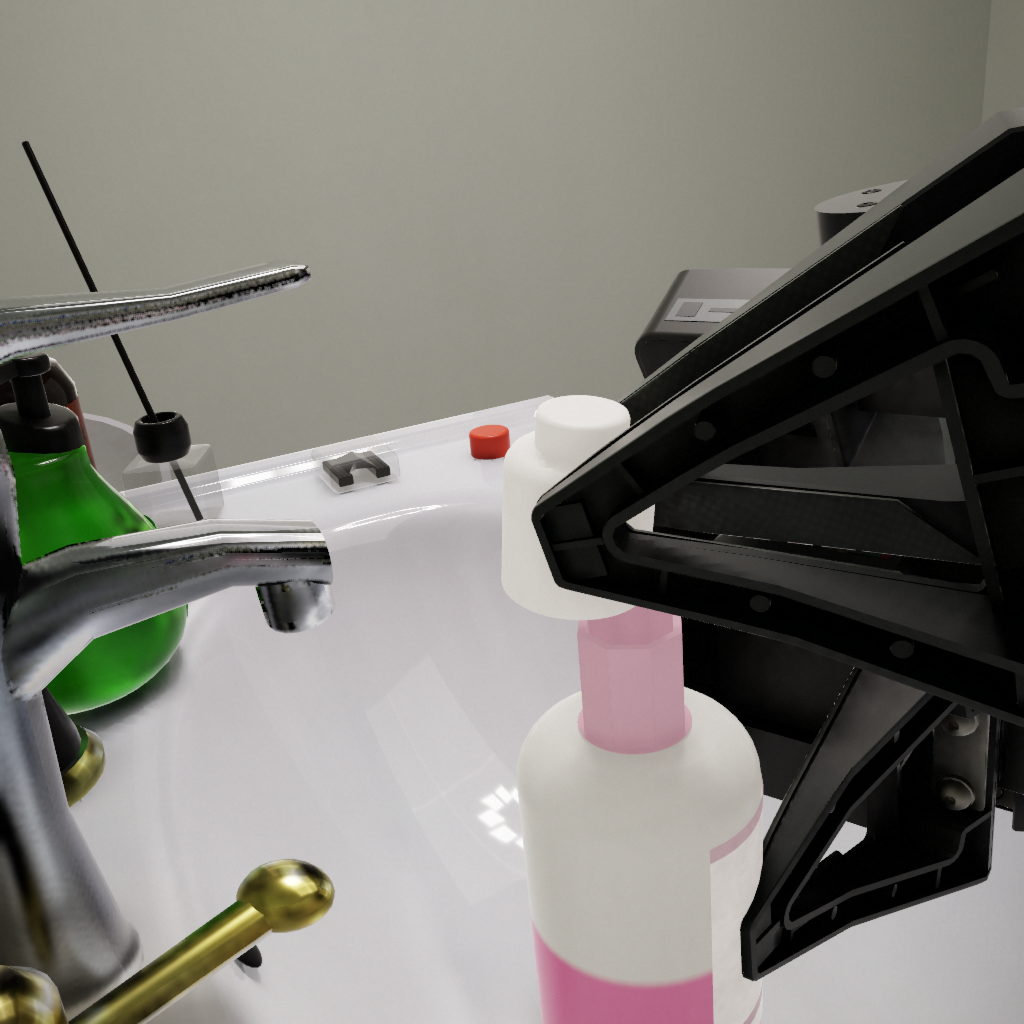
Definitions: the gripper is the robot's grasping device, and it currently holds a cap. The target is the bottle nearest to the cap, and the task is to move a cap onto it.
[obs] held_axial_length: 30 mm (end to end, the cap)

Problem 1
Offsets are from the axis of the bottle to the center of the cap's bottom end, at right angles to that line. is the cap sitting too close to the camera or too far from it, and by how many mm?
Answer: too close to the camera, 4.2 mm

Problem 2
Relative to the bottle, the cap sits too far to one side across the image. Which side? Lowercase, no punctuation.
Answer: left

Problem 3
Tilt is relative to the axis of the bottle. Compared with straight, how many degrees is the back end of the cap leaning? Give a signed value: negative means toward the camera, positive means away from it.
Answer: -4°

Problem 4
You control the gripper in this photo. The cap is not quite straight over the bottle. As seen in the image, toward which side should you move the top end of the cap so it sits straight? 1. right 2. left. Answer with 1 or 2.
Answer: 2
